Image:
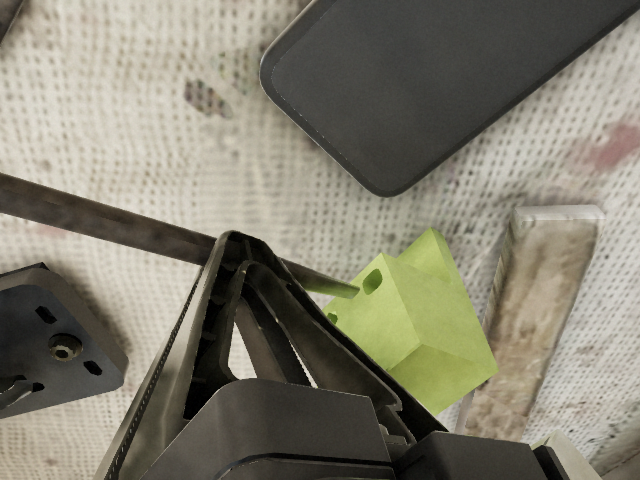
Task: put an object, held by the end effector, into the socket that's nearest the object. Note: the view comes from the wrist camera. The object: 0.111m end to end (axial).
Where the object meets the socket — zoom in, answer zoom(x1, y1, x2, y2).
zoom(280, 240, 410, 370)
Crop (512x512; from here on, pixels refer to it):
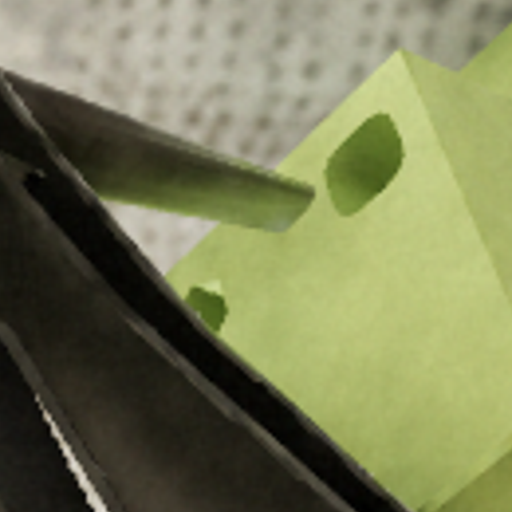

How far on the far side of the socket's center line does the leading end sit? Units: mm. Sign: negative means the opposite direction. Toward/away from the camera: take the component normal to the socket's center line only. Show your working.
Leading end at [296, 209], socket at [363, 164]
Gap along the axis ≈ 2.5 mm
Pushed straight in, it lands at [317, 218]
Its miss has a component of 22.9 px to the far side
Scale that way ≈ 7.97 px/mm
Offset = 22.9 / 7.97 = 2.9 mm
Final answer: 2.9

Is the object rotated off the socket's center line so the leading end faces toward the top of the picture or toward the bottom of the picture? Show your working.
Leading end at [296, 209]
20 mm back along its center line: [100, 154]
If it were straight, that would be at [108, 136]
The difference has a component of 19.8 px toward the bottom of the picture
At about 13.06 px/mm, that's 19.8 / 13.06 = 1.5 mm
Its rear end leans asin(1.5 / 20) = 4° that way, so its leading end points toward the top of the picture
Final answer: up
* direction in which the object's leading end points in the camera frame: [0.79, 0.27, 0.55]
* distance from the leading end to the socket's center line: 6.2 mm
